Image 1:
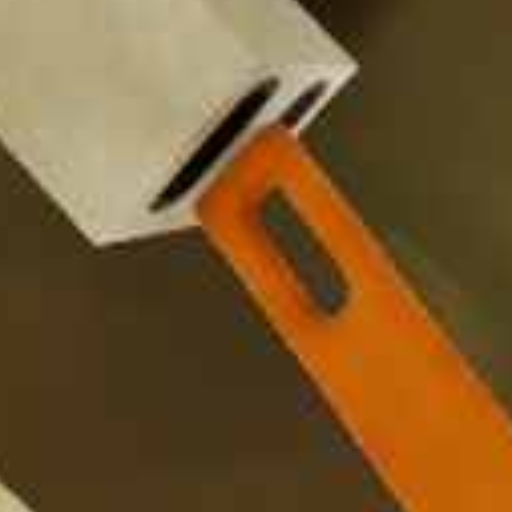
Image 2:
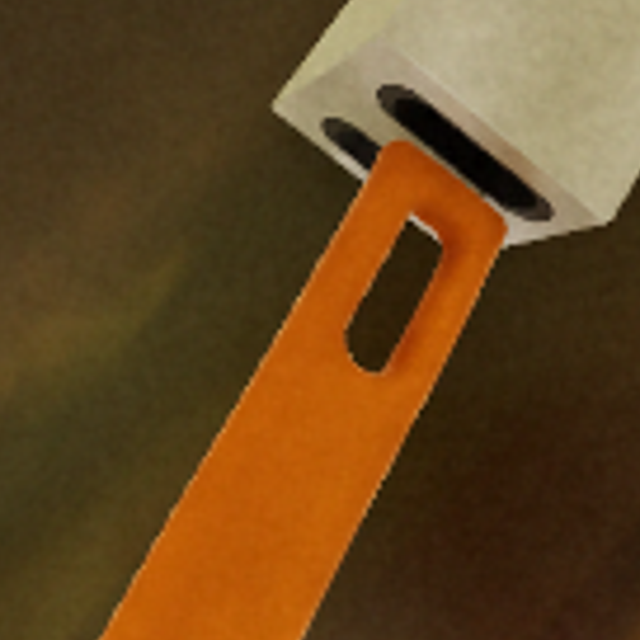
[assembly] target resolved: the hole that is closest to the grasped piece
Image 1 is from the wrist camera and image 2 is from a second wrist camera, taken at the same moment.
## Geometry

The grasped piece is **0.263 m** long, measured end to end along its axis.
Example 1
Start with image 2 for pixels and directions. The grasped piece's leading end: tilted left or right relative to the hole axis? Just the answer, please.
Left
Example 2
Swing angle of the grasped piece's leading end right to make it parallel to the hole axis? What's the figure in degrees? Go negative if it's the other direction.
5
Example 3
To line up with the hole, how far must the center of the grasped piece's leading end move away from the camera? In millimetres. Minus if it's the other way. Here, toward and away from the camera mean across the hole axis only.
0.0
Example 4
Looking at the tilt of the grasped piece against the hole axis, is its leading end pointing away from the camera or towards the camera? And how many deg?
19 degrees away
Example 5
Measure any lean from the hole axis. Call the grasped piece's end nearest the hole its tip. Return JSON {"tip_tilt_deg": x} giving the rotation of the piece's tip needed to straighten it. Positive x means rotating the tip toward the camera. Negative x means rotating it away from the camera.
{"tip_tilt_deg": 19}
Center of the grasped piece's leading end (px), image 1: (233, 163)
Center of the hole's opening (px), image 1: (214, 146)
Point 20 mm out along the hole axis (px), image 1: (296, 234)
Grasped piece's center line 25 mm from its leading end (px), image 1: (314, 273)
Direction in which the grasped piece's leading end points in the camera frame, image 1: [-0.48, -0.74, 0.47]
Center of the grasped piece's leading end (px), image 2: (450, 181)
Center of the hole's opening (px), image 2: (464, 155)
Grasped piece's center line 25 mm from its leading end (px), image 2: (380, 317)
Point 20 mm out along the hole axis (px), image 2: (387, 270)
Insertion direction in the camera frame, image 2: [0.54, -0.77, 0.34]
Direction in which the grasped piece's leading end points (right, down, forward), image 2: [0.40, -0.67, 0.63]
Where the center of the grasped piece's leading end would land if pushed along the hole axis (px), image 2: (466, 157)
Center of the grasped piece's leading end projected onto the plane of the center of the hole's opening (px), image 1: (215, 144)
